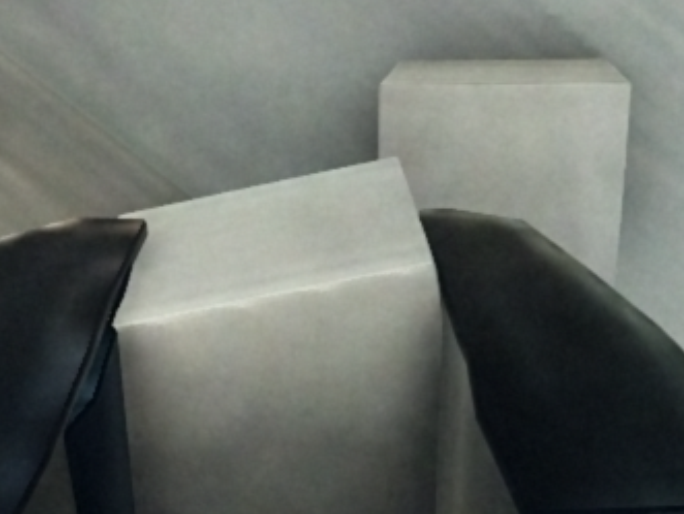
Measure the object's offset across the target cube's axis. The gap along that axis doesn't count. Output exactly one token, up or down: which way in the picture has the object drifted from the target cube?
down
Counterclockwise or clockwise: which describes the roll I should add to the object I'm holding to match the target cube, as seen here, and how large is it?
Clockwise, 11°.
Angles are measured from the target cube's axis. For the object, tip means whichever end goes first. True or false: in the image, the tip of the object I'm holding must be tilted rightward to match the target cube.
True
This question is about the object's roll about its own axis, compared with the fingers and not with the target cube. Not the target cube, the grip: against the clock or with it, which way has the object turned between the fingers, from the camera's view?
against
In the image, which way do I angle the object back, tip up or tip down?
Tip down
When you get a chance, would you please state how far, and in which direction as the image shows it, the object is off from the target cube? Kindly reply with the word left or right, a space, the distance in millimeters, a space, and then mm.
left 21 mm
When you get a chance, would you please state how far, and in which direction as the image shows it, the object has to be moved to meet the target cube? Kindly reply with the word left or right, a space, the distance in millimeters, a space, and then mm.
right 21 mm
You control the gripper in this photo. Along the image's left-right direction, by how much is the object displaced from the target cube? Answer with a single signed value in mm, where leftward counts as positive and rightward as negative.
+21 mm
